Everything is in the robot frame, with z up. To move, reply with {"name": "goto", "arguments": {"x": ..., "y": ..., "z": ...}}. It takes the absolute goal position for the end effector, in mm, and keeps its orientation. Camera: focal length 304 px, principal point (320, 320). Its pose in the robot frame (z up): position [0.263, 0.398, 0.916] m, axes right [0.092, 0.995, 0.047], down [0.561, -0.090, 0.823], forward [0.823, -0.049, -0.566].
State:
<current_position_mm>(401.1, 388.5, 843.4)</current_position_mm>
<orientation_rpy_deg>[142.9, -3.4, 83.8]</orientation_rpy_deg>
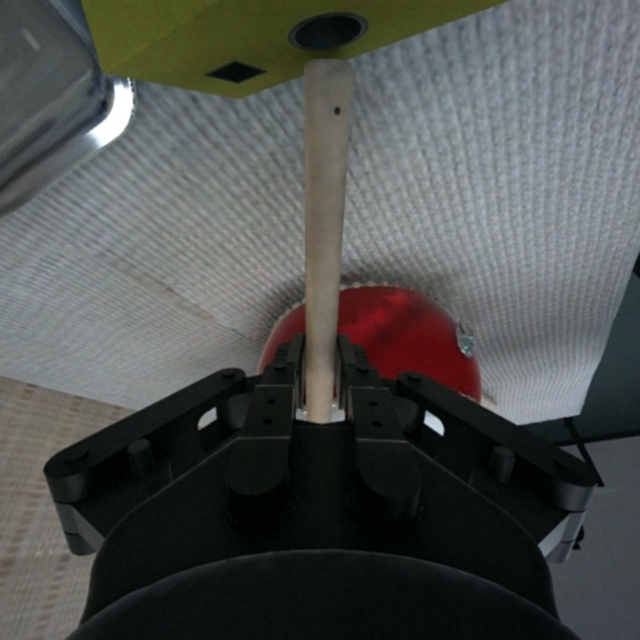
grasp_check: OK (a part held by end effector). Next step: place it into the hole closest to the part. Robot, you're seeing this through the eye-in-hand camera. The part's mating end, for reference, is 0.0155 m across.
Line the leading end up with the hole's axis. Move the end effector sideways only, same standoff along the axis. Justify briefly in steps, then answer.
Now at (401.1, 388.5, 843.4)
Move by (-4.8, 0.0, 7.8)
x: 401.1 - 4.8 = 396.3
y: 388.5 + 0.0 = 388.5
z: 843.4 + 7.8 = 851.2
Final answer: {"name": "goto", "arguments": {"x": 396.3, "y": 388.5, "z": 851.2}}
